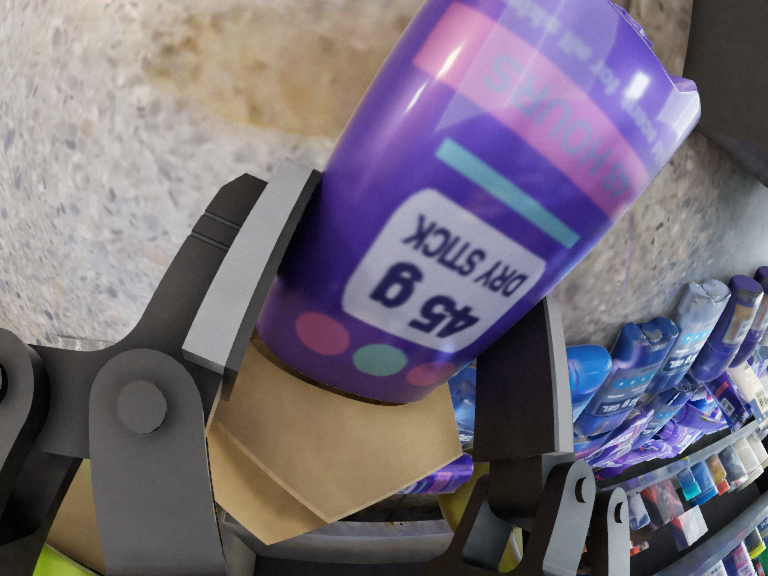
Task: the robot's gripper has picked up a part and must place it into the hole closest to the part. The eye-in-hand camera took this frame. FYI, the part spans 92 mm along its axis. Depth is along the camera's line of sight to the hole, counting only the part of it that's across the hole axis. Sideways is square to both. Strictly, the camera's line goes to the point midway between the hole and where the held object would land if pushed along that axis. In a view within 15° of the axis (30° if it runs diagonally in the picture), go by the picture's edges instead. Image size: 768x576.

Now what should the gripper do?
Tilt the part's back end 6° further from the camera, pivoting on its leading end. Move the part 2.6 mm to the left. Then guide it straight in.
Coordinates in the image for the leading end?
[353, 346]
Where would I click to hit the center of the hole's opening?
[338, 349]
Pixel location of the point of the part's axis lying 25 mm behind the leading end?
[404, 283]
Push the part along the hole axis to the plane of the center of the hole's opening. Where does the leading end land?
[346, 355]
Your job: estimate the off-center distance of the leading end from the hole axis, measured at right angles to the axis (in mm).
2.6
